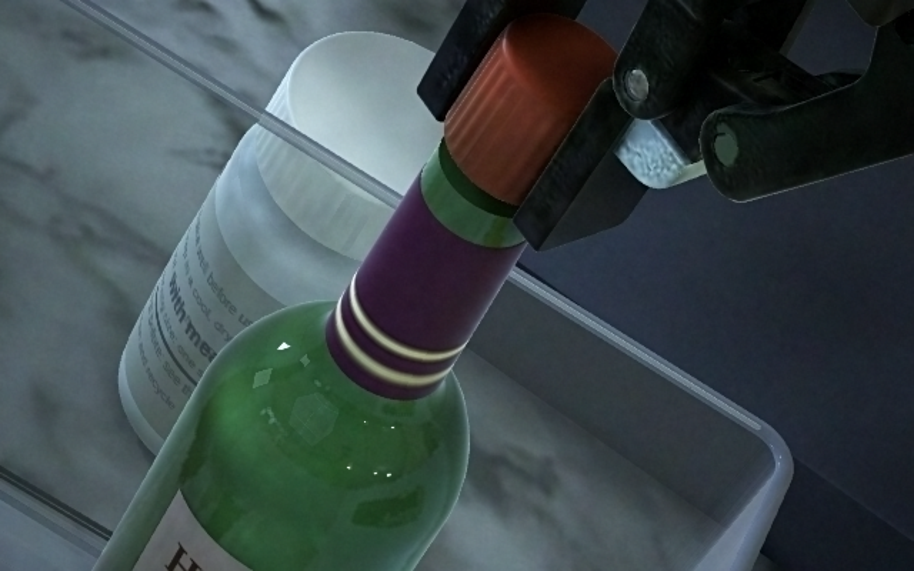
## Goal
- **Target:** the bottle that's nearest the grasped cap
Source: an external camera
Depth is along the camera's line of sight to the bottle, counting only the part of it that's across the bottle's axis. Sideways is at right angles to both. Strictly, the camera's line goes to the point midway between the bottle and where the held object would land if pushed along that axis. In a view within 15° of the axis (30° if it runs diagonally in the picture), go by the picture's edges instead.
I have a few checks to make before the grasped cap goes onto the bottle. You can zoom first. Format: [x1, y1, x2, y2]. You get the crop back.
[340, 0, 630, 290]
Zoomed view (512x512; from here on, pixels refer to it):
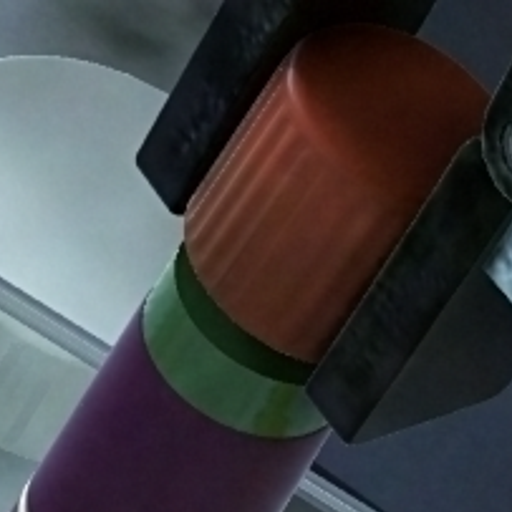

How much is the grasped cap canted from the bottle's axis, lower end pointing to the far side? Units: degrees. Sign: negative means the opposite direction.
-3

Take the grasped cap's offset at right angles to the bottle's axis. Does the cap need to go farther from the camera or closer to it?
Closer to the camera, by 2 mm.

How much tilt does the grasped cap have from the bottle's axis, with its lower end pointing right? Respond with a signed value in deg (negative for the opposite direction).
-2

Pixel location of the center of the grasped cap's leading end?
(299, 270)

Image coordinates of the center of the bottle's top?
(277, 299)

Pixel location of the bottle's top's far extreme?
(316, 236)

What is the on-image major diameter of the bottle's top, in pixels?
223

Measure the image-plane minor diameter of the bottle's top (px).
148

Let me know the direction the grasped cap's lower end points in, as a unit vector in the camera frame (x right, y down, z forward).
[-0.43, 0.62, 0.66]

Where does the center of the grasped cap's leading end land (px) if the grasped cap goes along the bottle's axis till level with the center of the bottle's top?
(287, 288)

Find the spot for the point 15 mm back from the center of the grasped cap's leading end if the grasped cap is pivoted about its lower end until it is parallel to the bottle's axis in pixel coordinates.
(365, 164)
